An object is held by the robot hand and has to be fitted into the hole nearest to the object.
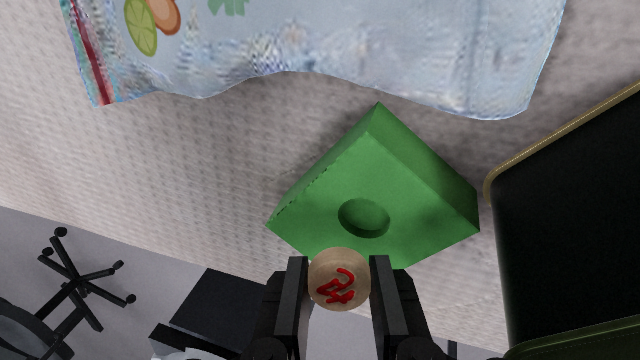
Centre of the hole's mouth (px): x=363, y=219
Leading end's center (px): x=338, y=270
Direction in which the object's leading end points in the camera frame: [0.04, -0.38, 0.93]
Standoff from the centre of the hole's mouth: 37.3 mm
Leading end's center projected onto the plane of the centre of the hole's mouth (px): x=359, y=209

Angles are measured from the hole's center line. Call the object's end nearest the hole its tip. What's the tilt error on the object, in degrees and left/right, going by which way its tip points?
12° left

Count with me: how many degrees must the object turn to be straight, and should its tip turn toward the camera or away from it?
18 degrees, toward the camera.

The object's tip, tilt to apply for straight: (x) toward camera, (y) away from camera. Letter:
x

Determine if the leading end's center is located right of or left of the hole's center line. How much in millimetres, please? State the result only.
3.3 mm left

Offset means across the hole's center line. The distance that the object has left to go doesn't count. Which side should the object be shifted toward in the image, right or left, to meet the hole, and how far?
Right, 3.3 mm

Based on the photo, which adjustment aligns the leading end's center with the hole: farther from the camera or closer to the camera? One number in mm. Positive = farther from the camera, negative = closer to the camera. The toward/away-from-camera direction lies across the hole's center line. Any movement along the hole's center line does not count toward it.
+5.3

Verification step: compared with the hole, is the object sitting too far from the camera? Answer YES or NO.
NO
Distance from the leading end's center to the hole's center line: 6.3 mm
